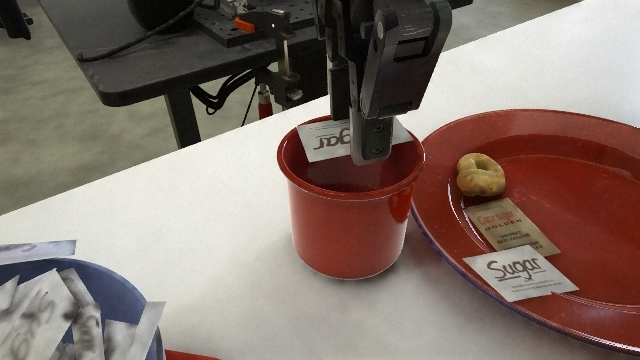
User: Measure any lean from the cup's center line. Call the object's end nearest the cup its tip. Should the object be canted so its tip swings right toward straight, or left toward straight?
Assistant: Left

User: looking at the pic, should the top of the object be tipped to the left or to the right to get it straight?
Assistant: right

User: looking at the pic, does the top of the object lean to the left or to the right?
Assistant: left

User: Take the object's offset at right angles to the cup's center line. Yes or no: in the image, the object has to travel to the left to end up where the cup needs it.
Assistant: No

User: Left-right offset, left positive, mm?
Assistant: 1.5 mm

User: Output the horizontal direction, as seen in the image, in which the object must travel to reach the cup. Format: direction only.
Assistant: right

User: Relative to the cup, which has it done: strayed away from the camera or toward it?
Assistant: toward

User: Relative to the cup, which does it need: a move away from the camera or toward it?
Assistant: away

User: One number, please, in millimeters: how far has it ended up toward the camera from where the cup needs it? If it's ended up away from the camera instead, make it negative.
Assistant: +4.6 mm
